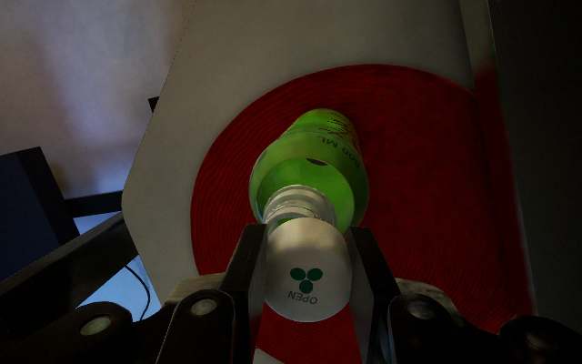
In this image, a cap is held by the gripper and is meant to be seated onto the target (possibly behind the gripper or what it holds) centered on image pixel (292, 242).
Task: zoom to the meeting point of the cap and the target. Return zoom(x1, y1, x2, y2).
zoom(220, 160, 390, 330)
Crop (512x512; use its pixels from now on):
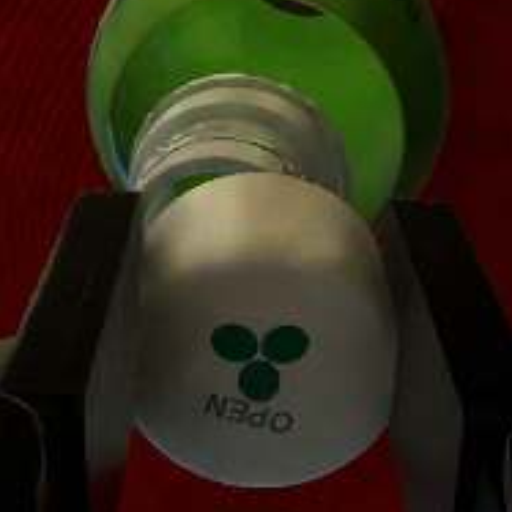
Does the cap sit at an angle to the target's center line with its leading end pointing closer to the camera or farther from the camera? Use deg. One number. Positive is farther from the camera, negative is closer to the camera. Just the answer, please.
1
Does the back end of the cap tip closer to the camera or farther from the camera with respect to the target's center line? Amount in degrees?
1° closer
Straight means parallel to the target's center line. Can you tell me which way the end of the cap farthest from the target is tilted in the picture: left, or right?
Right
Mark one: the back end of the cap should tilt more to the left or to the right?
left
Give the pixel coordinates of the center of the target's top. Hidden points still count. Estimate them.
[219, 247]
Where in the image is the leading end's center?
[258, 284]
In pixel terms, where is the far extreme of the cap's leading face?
[232, 389]
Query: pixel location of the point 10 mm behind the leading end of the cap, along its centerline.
[259, 332]
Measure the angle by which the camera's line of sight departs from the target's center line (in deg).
30
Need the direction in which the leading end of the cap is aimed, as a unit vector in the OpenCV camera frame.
[0.04, -0.30, 0.95]
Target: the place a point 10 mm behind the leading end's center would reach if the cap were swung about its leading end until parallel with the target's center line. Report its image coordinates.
[249, 332]
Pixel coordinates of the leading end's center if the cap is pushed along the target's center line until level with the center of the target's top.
[264, 253]
